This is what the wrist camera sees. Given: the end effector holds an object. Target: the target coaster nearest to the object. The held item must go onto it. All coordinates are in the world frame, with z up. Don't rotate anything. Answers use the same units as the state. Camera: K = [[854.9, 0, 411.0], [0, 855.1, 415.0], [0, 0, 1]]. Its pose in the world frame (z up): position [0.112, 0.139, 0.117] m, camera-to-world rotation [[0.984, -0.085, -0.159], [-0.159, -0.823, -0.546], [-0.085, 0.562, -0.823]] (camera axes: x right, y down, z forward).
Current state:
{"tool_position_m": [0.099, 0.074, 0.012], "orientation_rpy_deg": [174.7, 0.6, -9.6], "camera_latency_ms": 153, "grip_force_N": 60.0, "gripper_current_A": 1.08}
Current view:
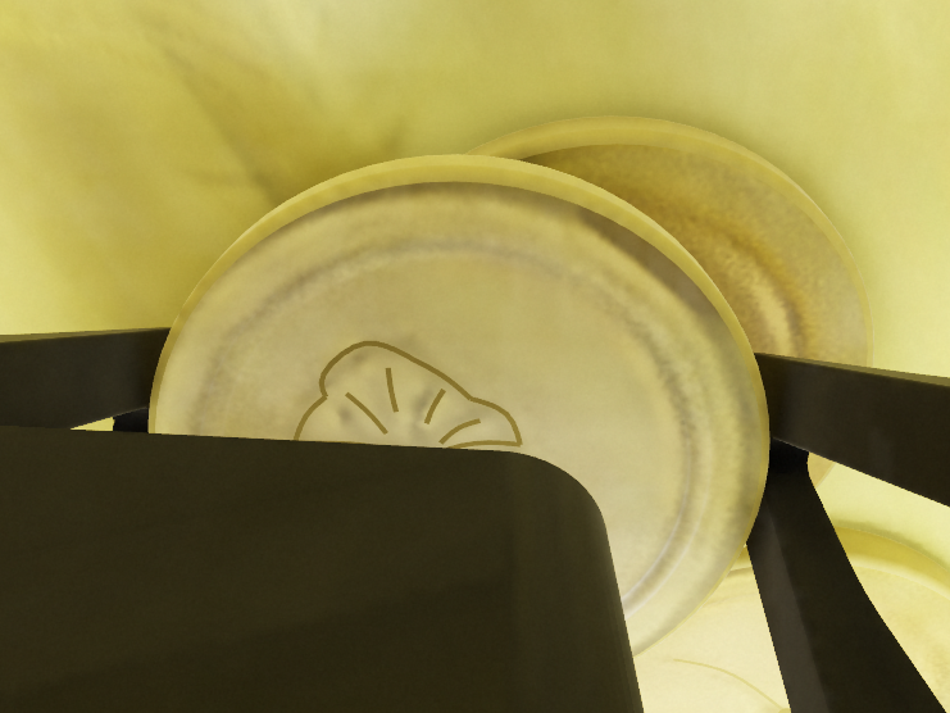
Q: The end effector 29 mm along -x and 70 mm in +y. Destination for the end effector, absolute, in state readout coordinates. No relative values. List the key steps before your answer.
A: Now at [0.099, 0.074, 0.012]
Move by [-0.029, 0.070, 0.000]
x: 0.099 - 0.029 = 0.070
y: 0.074 + 0.070 = 0.144
z: 0.012 + 0.000 = 0.012
So: [0.070, 0.144, 0.012]
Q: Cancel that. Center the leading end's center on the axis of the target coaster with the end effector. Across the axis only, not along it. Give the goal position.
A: [0.119, 0.071, 0.012]
